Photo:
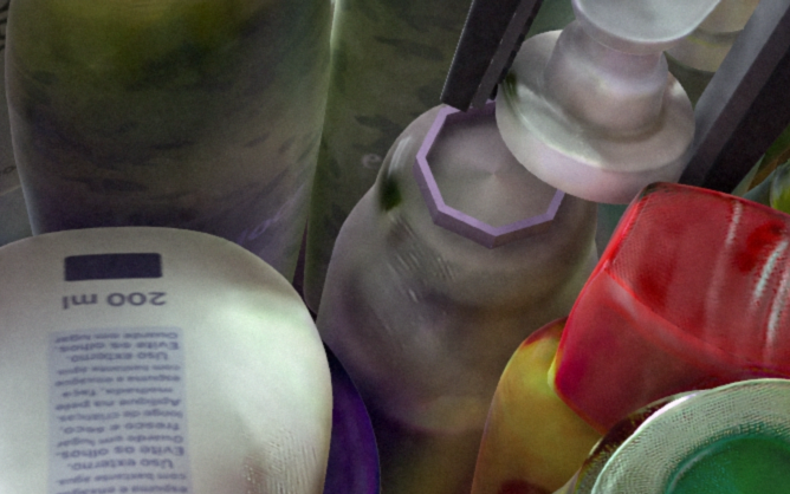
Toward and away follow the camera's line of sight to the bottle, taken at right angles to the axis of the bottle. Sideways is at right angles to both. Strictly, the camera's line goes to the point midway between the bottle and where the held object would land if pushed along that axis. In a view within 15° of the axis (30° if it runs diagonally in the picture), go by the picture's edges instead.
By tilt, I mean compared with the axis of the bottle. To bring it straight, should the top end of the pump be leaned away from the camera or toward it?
Lean it 20.2 degrees toward the camera.
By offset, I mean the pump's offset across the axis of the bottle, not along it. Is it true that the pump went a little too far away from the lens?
No
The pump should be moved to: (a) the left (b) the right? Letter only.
a
